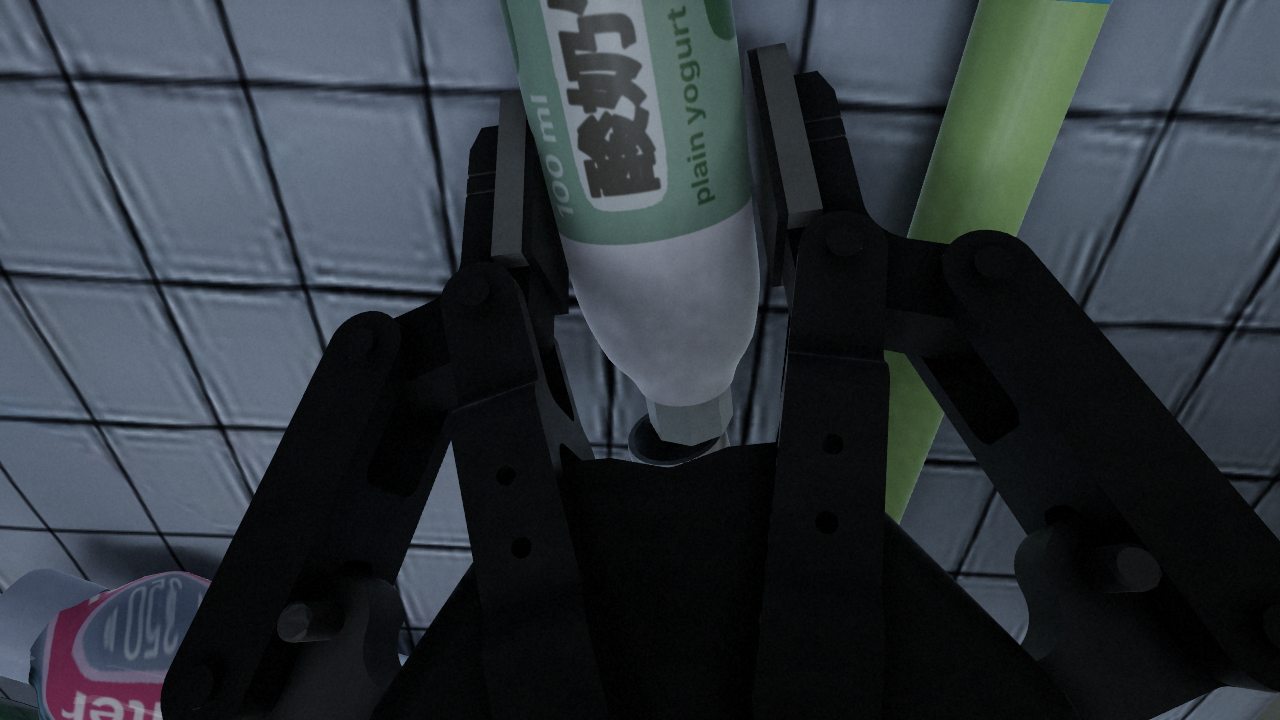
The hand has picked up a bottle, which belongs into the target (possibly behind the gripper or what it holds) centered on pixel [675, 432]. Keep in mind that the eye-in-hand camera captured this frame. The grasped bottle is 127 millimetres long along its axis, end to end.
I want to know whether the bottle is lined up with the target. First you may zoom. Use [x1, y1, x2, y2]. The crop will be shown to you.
[510, 140, 890, 520]
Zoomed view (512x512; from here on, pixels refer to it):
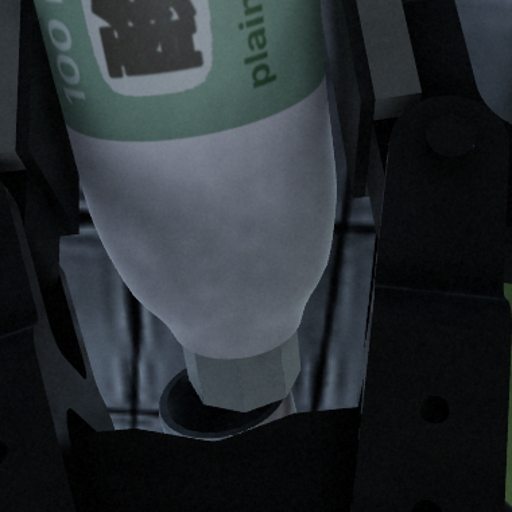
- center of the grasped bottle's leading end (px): [244, 375]
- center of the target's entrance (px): [222, 393]
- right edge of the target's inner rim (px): [278, 377]
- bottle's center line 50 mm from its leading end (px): [200, 111]
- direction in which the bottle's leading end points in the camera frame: [0.18, 0.83, 0.54]
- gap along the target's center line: 5 mm
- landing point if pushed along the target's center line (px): [250, 396]
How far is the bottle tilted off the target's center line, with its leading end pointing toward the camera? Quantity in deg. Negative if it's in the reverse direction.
-2
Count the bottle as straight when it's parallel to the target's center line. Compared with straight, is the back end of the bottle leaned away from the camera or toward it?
Toward the camera
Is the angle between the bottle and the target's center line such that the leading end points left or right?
left
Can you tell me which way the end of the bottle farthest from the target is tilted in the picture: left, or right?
Right
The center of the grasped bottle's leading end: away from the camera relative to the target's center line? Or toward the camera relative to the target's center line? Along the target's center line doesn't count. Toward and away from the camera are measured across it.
toward
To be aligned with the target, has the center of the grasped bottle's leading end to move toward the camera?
no
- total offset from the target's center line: 6 mm
